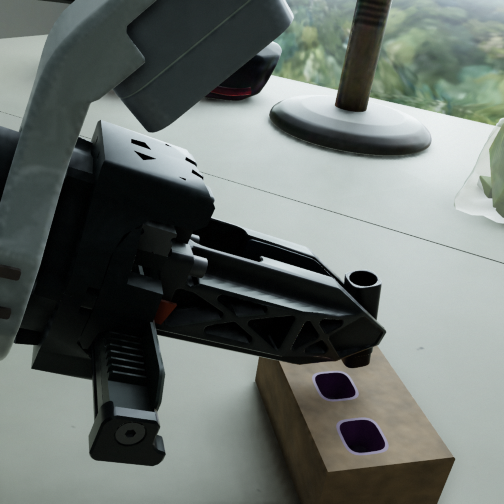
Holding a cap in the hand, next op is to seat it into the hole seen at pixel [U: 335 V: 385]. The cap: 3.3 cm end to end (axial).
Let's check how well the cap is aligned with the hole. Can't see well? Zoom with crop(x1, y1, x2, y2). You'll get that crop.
crop(240, 240, 440, 440)
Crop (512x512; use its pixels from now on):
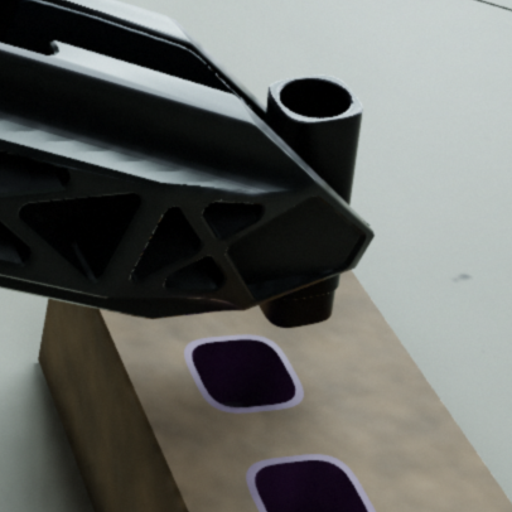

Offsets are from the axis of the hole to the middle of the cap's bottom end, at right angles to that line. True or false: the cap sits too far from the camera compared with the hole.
True

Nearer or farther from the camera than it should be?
farther

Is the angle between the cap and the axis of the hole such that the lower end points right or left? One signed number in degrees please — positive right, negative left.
6

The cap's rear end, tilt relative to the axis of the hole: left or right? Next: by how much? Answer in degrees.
Left, 6 degrees

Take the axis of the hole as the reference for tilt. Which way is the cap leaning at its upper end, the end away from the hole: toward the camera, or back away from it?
Toward the camera

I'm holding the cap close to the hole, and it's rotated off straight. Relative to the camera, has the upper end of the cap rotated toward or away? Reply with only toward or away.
toward
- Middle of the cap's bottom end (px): x=292, y=305
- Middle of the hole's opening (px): x=243, y=372
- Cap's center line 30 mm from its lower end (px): x=313, y=118
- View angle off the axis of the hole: 51 degrees
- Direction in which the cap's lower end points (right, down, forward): [0.00, 0.87, 0.49]
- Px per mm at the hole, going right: 7.6
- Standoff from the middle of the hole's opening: 7.7 mm
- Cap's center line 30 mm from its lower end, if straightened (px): x=341, y=117
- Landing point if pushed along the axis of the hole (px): x=280, y=349
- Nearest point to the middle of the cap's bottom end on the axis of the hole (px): x=254, y=327
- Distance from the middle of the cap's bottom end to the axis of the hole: 8.2 mm
